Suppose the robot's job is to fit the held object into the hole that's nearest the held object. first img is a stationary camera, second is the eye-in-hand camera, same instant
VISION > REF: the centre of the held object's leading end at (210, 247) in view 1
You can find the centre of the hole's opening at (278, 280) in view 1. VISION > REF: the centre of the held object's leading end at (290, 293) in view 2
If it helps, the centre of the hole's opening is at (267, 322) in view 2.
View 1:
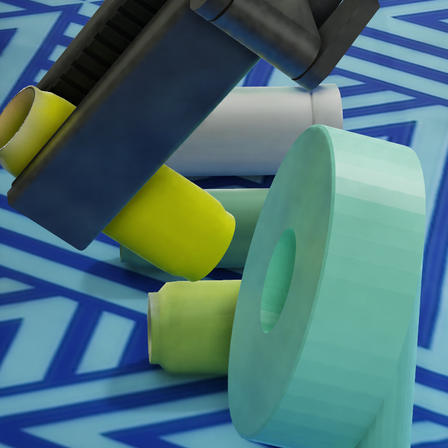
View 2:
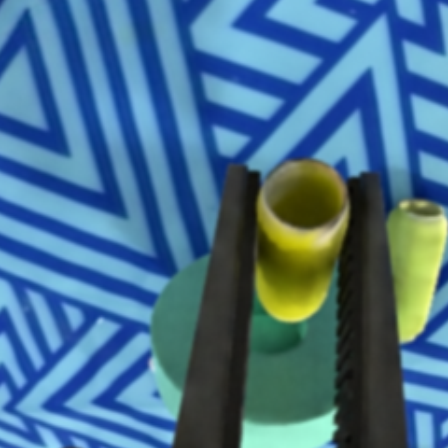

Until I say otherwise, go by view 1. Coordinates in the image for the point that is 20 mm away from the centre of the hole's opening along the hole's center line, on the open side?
(195, 260)

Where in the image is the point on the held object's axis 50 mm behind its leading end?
(37, 136)

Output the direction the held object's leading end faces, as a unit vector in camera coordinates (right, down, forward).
[0.75, 0.51, 0.41]

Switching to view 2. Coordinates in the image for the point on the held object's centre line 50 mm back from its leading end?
(303, 210)

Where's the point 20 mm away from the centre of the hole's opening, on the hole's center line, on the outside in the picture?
(273, 280)

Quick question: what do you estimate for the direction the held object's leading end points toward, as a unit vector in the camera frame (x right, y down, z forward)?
[0.04, 0.56, 0.82]

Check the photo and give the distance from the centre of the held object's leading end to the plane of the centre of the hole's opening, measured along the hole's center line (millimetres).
16 mm

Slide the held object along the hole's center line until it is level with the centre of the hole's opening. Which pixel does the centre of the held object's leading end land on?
(285, 327)

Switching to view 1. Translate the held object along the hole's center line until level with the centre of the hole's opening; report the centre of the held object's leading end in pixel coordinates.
(277, 263)

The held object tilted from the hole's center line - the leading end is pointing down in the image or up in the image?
Down

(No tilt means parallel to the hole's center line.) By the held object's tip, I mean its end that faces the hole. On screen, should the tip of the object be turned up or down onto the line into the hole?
up

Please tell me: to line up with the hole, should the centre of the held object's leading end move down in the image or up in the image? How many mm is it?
Down, 4 mm

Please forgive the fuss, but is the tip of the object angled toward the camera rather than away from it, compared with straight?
No

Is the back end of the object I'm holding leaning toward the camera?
Yes.

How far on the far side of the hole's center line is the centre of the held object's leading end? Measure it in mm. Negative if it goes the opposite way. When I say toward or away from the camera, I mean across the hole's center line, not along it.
5

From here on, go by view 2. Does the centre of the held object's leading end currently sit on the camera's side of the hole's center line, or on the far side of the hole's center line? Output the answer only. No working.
Camera's side

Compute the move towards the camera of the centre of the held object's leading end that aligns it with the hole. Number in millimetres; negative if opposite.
-1
